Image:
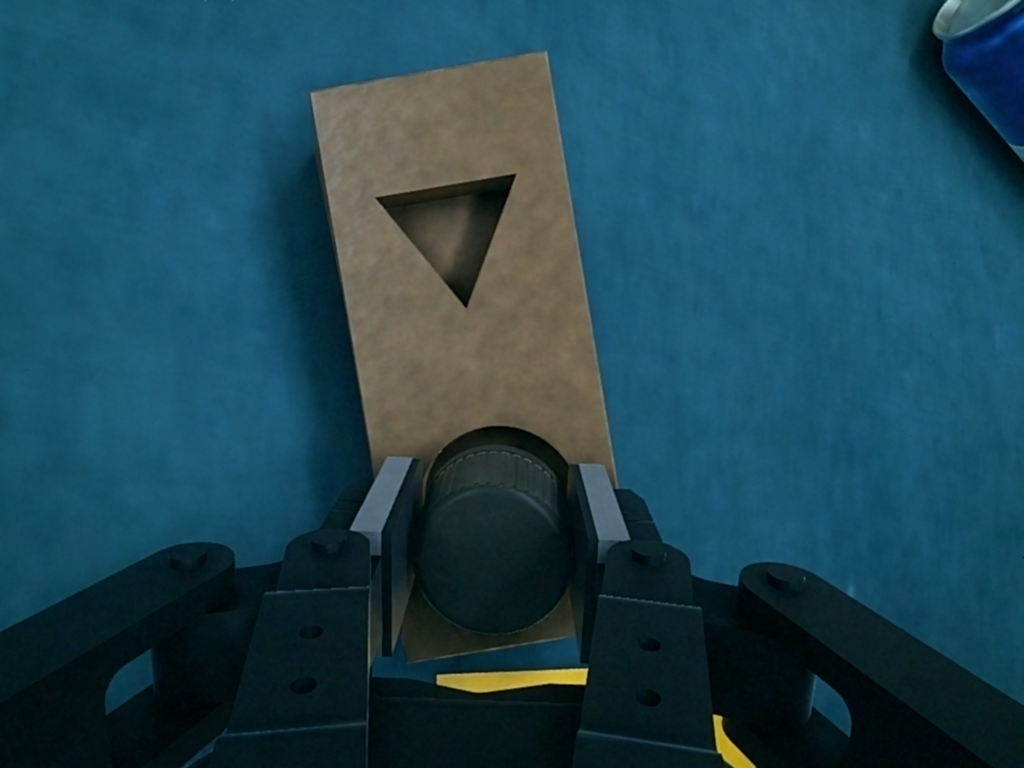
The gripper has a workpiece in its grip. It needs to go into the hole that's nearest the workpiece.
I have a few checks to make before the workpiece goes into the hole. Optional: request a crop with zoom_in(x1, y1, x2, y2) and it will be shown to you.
zoom_in(330, 370, 650, 690)
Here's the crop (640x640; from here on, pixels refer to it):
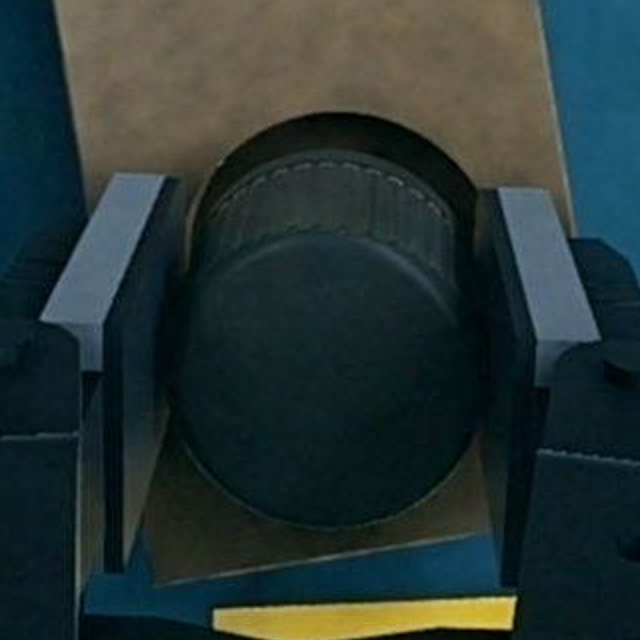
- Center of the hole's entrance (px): (340, 283)
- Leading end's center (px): (333, 292)
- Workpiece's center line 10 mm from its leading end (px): (328, 338)
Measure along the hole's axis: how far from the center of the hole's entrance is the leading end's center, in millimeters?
Hard to tell from nearly end-on: about 0 to 12 mm. A side view would help.
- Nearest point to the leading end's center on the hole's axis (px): (338, 294)
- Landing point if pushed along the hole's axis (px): (334, 281)
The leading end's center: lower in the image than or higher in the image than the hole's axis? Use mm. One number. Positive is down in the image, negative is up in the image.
-0.2
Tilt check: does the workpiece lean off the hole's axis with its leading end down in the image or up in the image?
Up
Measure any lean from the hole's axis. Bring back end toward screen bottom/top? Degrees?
Toward screen top, 14.4°
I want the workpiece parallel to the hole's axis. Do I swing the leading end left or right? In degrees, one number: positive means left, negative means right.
0.7
